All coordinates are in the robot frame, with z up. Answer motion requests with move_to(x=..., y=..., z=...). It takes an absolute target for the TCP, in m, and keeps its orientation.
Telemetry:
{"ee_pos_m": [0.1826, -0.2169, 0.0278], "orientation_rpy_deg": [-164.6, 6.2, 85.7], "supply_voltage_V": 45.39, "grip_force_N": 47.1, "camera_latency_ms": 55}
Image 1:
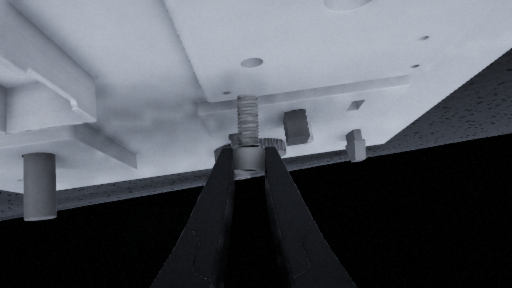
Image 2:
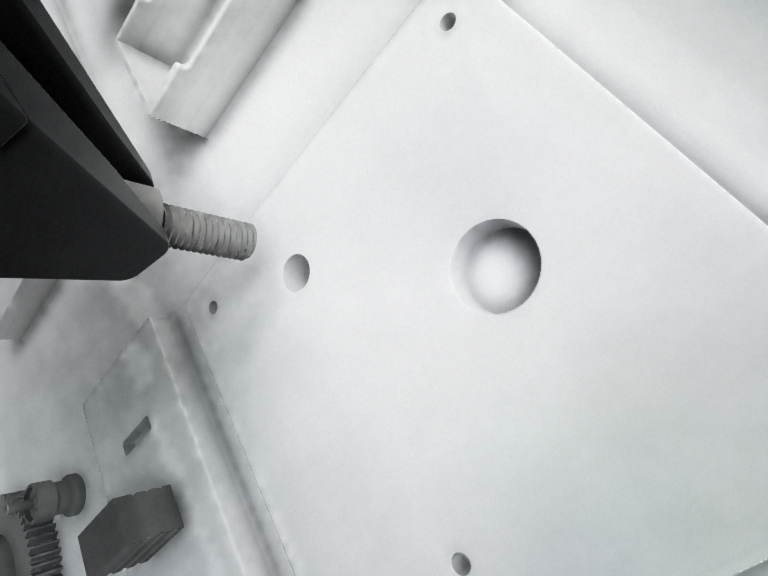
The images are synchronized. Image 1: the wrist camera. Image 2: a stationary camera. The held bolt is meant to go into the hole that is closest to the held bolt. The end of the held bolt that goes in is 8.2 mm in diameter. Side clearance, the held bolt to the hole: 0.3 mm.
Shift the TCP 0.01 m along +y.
move_to(x=0.1826, y=-0.2069, z=0.0278)

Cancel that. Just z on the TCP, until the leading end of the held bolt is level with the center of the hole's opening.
move_to(x=0.1826, y=-0.2169, z=0.0129)
